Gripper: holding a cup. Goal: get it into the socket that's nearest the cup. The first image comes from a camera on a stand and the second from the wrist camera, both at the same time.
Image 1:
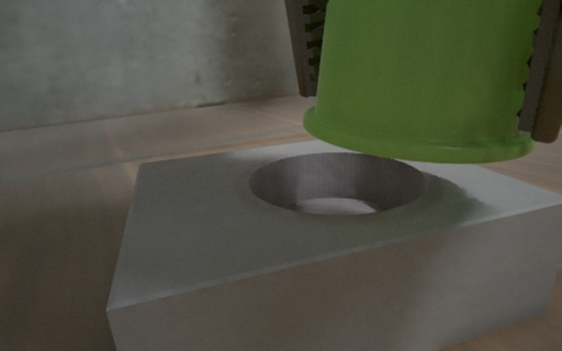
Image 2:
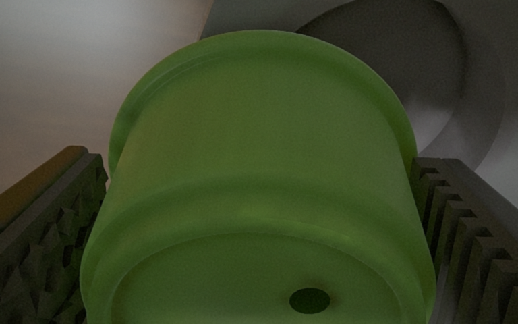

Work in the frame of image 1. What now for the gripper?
Tilt the cup's back end 4° left, pivoting on its leading end. Move the cup 19 mm left and 15 mm farther from the camera. Then slide it straight in.
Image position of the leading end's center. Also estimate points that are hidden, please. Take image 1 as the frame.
(407, 130)
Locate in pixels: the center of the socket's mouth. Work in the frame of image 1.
(334, 176)
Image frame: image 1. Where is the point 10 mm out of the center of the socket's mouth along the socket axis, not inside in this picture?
(334, 144)
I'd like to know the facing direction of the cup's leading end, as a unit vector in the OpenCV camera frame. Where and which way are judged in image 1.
[-0.02, 0.93, 0.36]
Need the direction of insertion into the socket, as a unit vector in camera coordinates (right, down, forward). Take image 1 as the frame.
[0.05, 0.94, 0.34]
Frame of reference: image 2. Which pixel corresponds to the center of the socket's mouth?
(373, 128)
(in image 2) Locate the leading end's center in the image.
(261, 174)
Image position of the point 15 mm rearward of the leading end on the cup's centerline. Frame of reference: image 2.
(259, 238)
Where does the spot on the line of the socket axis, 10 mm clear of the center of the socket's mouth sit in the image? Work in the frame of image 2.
(387, 154)
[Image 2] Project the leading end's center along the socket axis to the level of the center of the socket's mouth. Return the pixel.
(257, 124)
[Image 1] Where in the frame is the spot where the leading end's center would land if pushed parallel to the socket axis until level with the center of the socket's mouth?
(402, 198)
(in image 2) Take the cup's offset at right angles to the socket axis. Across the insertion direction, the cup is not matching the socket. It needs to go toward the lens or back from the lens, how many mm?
Back from the lens, 9 mm.
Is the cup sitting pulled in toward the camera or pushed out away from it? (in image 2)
Pulled in toward the camera, 9 mm.
